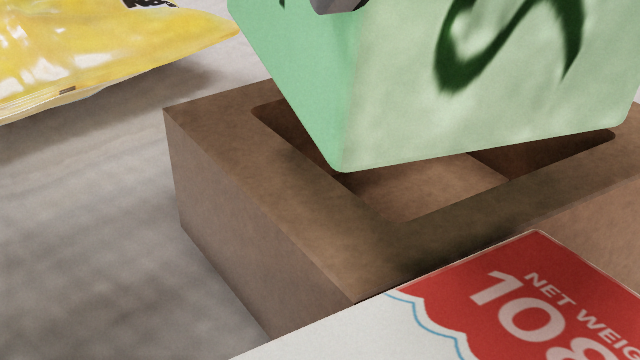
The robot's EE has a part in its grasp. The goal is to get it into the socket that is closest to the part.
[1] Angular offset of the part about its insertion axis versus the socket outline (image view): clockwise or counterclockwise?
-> clockwise

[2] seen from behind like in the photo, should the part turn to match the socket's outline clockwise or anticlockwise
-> anticlockwise

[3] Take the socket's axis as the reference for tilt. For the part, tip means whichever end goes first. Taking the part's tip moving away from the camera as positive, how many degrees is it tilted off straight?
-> 6°

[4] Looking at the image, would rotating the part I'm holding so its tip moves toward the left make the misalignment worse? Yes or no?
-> Yes

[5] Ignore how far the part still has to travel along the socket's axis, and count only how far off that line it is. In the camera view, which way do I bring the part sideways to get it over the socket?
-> To the right

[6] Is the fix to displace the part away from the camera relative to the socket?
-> Yes

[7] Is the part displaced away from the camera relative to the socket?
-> No
